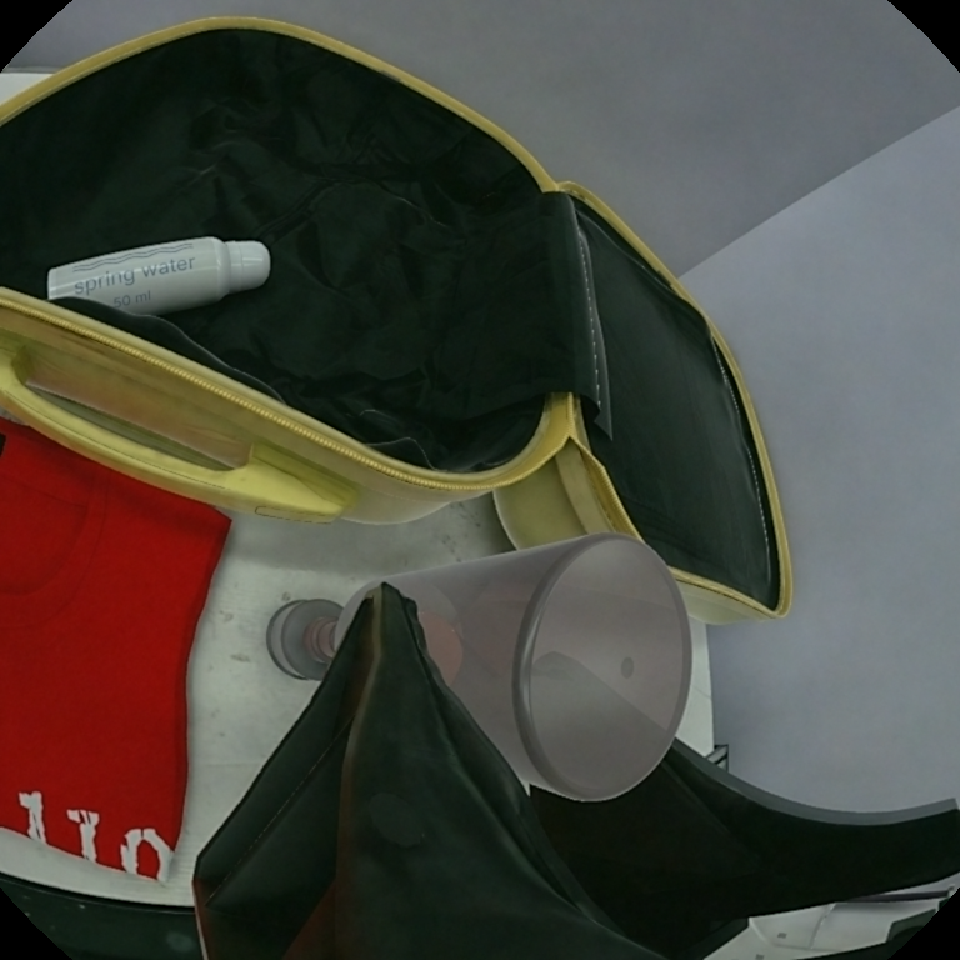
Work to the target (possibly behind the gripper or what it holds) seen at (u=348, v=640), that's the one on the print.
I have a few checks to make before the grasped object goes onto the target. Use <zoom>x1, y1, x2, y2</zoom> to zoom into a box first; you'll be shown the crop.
<zoom>290, 520, 510, 740</zoom>
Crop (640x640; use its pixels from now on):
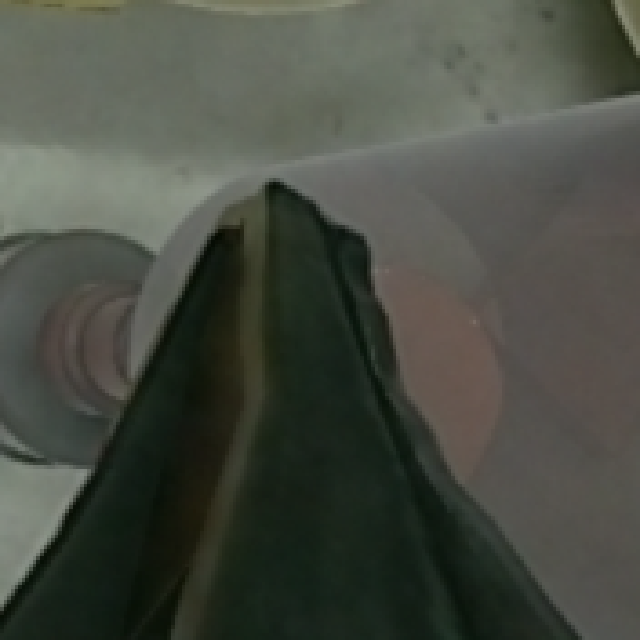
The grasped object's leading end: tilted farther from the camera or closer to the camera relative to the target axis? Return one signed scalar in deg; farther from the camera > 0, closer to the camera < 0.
1.1
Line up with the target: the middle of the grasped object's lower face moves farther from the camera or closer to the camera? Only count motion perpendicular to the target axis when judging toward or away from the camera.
Closer
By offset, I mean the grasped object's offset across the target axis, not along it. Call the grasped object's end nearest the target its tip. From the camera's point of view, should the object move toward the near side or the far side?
Toward the near side.
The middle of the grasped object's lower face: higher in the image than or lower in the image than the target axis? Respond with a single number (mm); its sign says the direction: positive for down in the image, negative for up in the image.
2
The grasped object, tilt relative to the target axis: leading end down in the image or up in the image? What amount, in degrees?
Up, 4.4°
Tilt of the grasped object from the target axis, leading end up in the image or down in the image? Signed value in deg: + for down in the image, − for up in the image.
-4.4
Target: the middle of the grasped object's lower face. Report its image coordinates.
(328, 362)
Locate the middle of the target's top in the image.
(169, 349)
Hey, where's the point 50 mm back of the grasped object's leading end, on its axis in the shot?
(565, 396)
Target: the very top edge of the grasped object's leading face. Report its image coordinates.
(327, 159)
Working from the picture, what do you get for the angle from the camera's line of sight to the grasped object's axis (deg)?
24.4°
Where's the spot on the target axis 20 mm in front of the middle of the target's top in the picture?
(217, 348)
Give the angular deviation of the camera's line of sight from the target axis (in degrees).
17.9°
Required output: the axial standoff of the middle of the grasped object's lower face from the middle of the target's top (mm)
31 mm
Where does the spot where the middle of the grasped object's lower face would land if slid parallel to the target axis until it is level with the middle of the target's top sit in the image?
(236, 362)
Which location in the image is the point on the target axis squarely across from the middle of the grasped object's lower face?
(250, 347)
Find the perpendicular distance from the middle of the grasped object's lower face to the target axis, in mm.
10 mm
